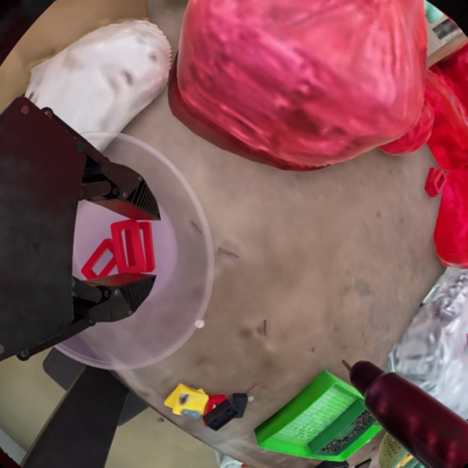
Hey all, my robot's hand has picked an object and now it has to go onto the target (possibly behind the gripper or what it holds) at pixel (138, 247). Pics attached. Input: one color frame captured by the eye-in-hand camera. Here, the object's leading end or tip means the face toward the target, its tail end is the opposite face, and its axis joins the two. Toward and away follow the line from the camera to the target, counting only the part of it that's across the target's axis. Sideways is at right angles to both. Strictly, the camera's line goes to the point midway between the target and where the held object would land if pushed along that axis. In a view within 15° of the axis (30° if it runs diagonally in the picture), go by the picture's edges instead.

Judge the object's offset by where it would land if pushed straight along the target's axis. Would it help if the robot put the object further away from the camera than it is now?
No

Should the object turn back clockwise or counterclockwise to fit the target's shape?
clockwise

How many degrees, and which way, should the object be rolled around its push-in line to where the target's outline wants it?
6.6° clockwise.

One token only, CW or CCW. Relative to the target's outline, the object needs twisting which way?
CW

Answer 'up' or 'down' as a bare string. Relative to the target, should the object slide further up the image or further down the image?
down

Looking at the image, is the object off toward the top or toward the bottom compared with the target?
It's off toward the top of the image.

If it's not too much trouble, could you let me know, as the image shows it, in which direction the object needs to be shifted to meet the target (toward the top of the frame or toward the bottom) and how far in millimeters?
Toward the bottom of the frame, 3 mm

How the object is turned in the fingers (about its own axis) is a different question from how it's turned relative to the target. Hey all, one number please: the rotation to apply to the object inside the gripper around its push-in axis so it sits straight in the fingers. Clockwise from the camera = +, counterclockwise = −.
15.1°

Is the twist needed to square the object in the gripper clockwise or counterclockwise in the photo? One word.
clockwise

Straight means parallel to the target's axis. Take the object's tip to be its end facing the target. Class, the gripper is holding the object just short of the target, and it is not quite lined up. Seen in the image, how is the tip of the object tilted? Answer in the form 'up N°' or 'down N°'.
down 7.3°
